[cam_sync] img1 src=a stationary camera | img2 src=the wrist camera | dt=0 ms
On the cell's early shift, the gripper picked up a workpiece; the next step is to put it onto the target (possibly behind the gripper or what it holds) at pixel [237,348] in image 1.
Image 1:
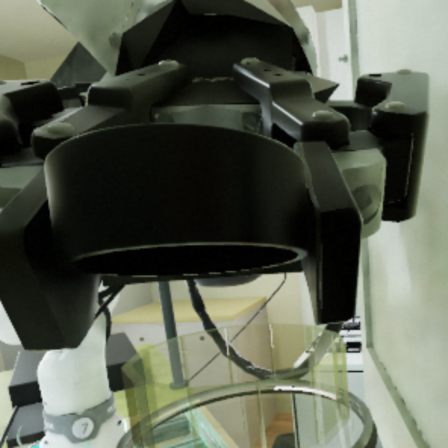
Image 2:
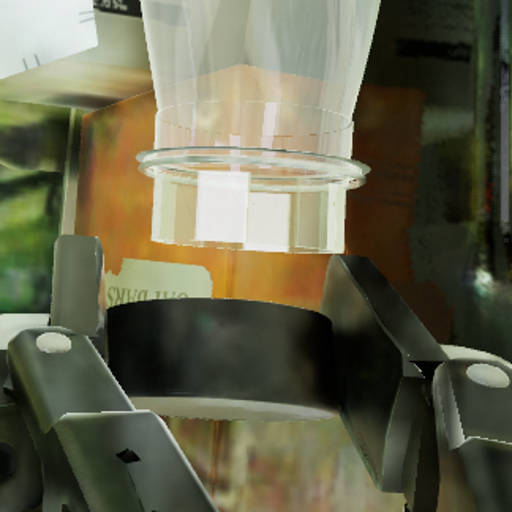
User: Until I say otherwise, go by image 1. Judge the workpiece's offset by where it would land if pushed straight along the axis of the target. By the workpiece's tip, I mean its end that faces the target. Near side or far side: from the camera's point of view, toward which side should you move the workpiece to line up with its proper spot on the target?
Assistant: Near side
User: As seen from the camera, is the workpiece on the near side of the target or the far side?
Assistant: far
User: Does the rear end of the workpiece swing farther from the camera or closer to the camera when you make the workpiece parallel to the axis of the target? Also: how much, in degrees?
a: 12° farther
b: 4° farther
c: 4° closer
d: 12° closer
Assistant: d
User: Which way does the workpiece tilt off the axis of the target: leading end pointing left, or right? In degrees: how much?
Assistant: 4° left
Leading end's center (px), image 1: [192, 264]
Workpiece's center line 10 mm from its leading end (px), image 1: [188, 203]
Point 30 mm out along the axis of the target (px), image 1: [212, 144]
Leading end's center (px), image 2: [213, 318]
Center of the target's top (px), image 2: [244, 247]
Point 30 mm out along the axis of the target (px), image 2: [235, 418]
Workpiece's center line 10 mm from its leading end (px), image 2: [214, 378]
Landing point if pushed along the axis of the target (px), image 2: [217, 243]
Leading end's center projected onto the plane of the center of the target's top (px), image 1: [202, 339]
